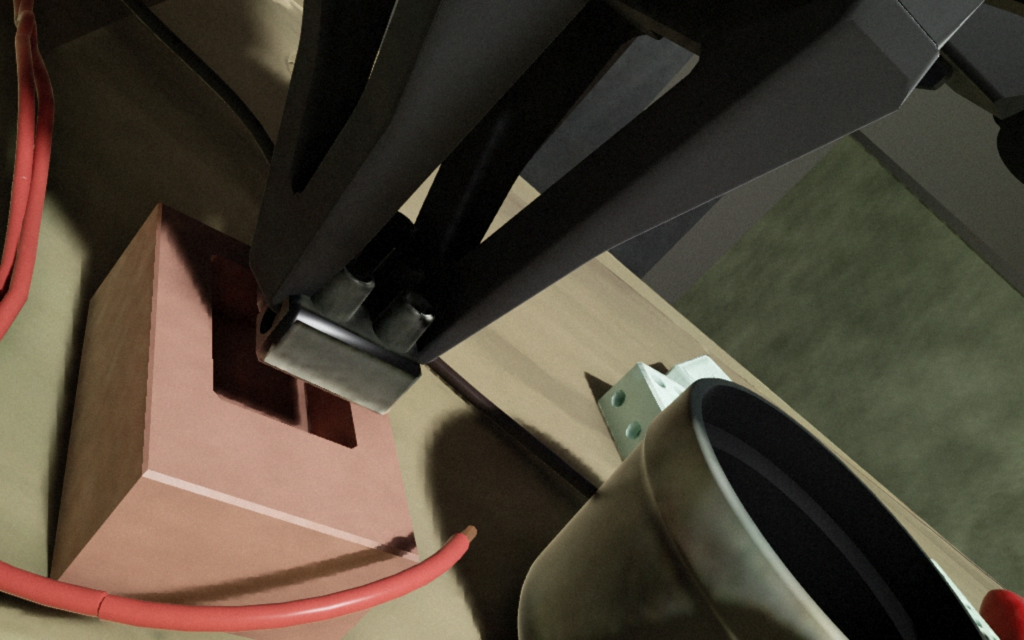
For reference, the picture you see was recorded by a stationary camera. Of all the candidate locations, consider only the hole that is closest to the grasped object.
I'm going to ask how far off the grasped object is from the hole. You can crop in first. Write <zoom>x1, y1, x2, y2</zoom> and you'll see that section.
<zoom>120, 170, 490, 540</zoom>
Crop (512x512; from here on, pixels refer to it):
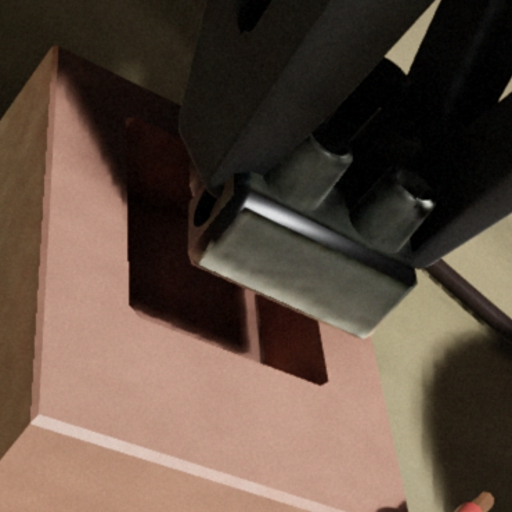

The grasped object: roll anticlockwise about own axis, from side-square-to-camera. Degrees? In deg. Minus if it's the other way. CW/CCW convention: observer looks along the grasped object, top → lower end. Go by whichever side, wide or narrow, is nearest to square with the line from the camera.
24

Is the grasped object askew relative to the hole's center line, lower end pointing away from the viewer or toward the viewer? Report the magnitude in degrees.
Away, 1°

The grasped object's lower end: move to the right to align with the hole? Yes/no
No

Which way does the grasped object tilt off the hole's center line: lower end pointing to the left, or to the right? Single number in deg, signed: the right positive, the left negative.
0

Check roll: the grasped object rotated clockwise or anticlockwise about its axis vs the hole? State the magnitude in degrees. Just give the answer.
Clockwise, 4°

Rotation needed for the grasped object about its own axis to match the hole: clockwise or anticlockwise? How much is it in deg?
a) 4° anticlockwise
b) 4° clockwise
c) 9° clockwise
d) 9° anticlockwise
a

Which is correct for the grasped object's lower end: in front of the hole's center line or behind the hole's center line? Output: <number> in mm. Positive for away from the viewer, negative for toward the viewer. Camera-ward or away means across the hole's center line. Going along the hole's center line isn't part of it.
-0.2
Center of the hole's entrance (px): x=223, y=245
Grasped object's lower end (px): x=272, y=212
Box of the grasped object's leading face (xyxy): [181, 88, 366, 349]
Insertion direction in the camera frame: [-0.64, 0.68, 0.36]
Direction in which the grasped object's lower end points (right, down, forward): [-0.63, 0.68, 0.37]
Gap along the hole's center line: 6.9 mm
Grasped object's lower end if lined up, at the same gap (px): x=259, y=201
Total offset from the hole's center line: 1.8 mm
